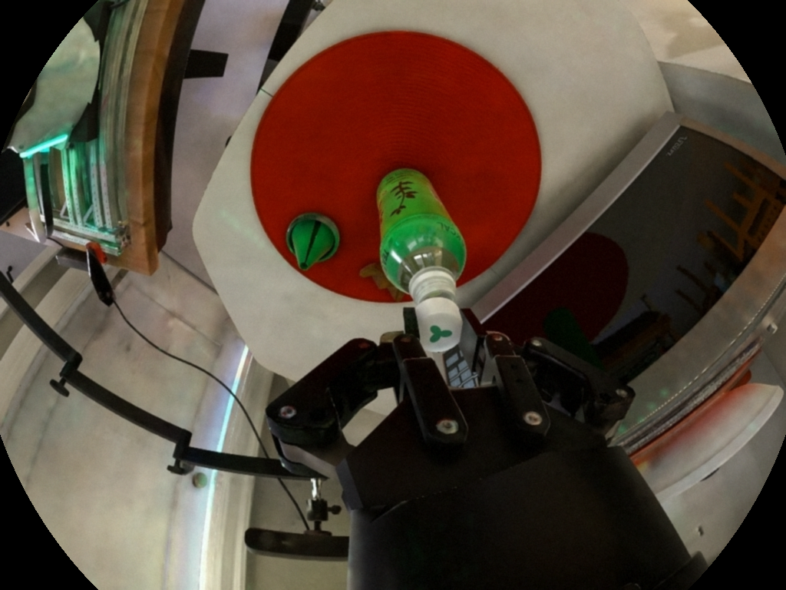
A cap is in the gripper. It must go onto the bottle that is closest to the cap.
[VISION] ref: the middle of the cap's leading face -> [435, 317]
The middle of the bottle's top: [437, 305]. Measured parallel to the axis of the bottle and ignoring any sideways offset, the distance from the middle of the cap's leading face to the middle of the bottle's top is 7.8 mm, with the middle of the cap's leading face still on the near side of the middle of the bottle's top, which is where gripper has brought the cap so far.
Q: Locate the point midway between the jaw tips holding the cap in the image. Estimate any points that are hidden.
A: [436, 323]
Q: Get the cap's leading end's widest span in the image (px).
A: 49
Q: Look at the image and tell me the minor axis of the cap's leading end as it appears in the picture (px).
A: 39
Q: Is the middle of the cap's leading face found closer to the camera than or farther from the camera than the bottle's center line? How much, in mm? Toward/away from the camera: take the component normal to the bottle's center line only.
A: 2.0 mm farther
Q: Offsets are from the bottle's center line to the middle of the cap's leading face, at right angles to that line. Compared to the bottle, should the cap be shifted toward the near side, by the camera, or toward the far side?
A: Toward the near side, 2.0 mm.
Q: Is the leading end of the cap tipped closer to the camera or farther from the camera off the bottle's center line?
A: farther
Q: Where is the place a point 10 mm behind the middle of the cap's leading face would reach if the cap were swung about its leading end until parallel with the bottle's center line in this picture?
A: [438, 328]
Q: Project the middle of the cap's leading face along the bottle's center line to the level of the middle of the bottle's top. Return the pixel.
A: [433, 308]
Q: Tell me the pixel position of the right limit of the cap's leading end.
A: [459, 311]
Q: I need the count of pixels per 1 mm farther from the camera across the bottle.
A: 1.1
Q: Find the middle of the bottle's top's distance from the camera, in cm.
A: 18.3 cm
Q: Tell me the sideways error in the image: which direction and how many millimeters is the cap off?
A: Left, 3.2 mm
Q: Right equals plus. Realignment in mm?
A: 3.2 mm
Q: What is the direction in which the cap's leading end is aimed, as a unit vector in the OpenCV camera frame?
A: [-0.01, -0.53, 0.85]
